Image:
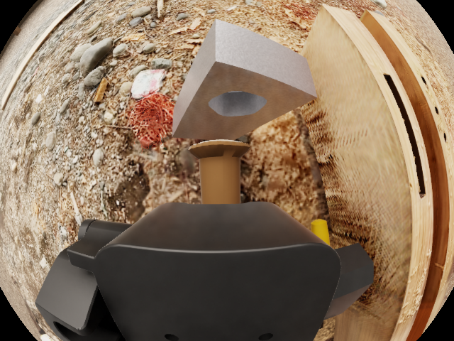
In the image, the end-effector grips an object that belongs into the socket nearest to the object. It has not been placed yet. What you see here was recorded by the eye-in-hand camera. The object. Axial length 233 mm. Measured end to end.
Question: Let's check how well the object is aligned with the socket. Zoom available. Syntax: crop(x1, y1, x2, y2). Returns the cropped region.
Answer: crop(110, 40, 270, 200)
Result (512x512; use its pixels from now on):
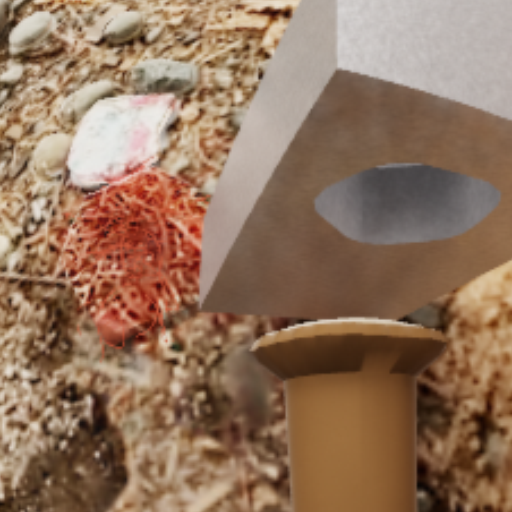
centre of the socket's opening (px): (407, 209)
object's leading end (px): (348, 327)
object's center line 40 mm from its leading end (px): (353, 473)
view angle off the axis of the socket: 63.4 degrees
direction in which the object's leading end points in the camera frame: [-0.04, -1.00, 0.04]
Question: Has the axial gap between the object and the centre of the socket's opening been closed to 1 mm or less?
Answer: no
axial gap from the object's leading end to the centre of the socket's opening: 0.0361 m
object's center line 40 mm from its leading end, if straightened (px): (352, 473)
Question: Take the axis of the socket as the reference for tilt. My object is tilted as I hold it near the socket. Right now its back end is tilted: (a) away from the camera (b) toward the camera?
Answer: a
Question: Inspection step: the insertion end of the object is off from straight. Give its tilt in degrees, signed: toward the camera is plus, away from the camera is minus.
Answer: 3.1°
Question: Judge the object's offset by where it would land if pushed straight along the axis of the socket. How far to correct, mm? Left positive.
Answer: -18.3 mm
